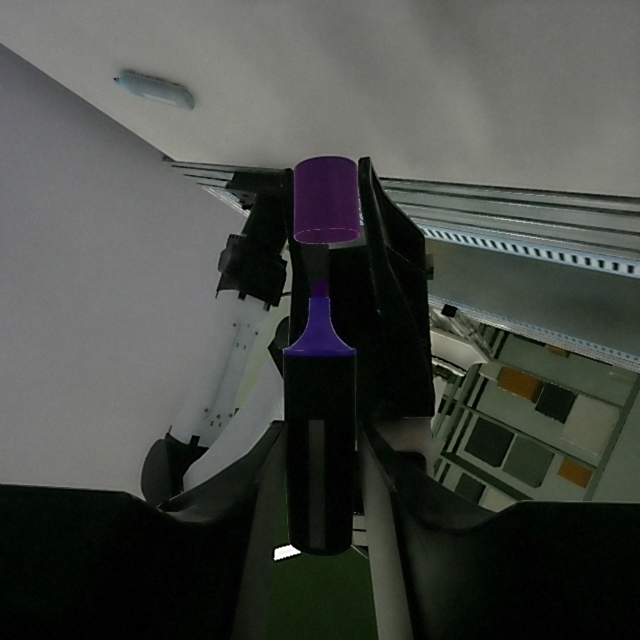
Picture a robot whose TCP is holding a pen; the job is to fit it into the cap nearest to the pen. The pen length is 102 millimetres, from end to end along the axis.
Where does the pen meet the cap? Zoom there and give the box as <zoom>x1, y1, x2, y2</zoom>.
<zoom>240, 140, 450, 350</zoom>
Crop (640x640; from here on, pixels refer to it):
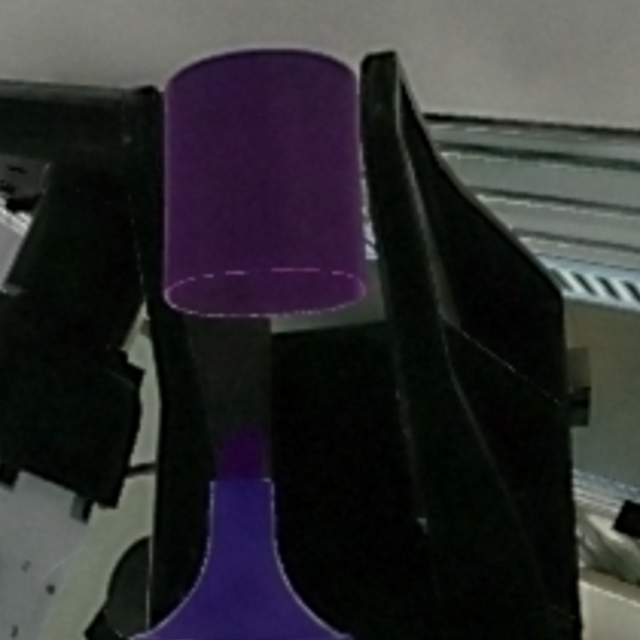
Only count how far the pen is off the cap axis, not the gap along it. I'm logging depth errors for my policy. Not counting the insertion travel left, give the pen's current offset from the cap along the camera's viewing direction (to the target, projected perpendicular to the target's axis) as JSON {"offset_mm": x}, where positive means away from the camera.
{"offset_mm": -6.9}
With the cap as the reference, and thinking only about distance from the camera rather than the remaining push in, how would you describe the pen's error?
Closer to the camera than the target
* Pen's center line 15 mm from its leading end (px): (243, 548)
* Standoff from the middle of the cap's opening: 0.0199 m
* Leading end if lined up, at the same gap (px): (268, 440)
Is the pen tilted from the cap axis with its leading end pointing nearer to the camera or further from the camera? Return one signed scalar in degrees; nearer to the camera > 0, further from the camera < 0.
10
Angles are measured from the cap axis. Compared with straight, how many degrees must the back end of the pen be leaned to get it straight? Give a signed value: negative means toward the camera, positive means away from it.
-10°
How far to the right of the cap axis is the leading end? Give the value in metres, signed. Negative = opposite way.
-0.0032
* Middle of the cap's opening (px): (265, 294)
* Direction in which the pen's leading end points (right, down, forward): [0.00, -1.00, -0.01]
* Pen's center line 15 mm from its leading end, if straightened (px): (244, 546)
